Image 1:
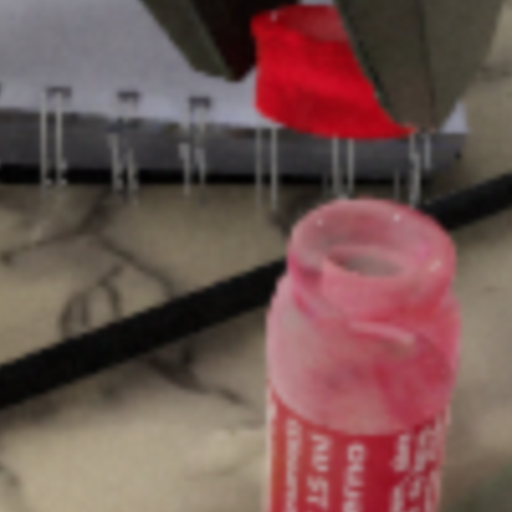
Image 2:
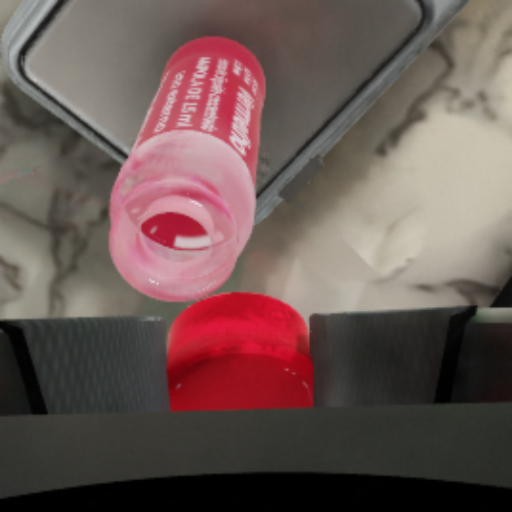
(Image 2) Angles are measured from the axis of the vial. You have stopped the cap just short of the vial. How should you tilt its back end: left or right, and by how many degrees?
Left, 8°

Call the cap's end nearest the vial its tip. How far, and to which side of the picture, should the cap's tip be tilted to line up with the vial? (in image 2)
8° to the right

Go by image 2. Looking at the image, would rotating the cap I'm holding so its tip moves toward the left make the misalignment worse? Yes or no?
Yes

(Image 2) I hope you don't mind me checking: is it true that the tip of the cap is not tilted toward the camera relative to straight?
No

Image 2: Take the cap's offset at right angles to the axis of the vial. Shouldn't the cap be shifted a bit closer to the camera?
Yes

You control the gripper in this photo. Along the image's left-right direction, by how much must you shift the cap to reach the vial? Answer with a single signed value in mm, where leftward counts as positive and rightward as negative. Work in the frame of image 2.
+9.4 mm

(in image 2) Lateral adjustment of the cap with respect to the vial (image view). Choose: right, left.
Left

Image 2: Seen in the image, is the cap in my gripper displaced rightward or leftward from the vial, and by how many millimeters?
Rightward, 9.4 mm
